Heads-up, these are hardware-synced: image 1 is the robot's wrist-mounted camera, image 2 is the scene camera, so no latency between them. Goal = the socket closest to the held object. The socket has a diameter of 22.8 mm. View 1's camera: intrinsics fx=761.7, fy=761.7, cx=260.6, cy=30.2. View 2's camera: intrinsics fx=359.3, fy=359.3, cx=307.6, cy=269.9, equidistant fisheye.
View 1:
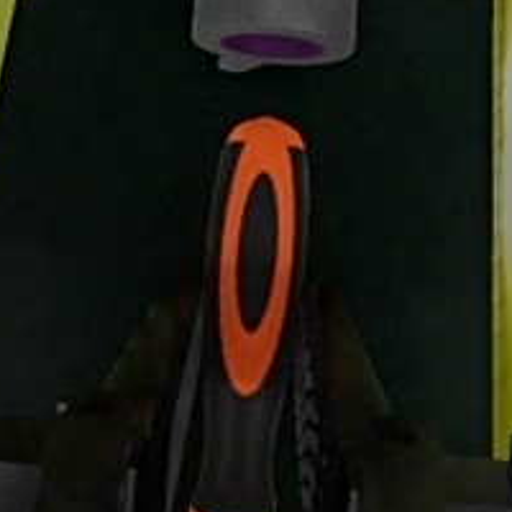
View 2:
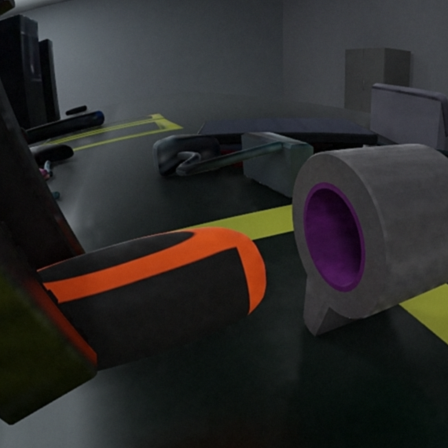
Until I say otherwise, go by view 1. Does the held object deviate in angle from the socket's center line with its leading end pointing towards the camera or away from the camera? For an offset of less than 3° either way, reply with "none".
none

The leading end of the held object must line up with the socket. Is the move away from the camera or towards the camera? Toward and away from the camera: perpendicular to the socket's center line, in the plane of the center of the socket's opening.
Towards

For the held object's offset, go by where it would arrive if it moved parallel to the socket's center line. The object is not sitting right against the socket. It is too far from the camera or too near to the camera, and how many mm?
Too far from the camera, by 1.7 mm.
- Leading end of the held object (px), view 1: (268, 117)
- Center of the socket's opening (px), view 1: (272, 46)
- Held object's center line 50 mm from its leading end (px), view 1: (247, 342)
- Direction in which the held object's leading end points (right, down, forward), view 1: [0.09, -0.96, 0.25]
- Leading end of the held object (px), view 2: (264, 263)
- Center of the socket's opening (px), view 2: (330, 238)
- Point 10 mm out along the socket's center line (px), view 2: (291, 248)
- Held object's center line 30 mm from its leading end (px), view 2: (122, 303)
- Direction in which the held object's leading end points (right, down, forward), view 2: [0.87, -0.26, 0.42]
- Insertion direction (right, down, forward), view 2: [0.87, -0.26, 0.42]
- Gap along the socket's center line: 16.7 mm
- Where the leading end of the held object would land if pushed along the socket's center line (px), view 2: (331, 245)
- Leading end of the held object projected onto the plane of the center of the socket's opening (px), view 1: (273, 48)
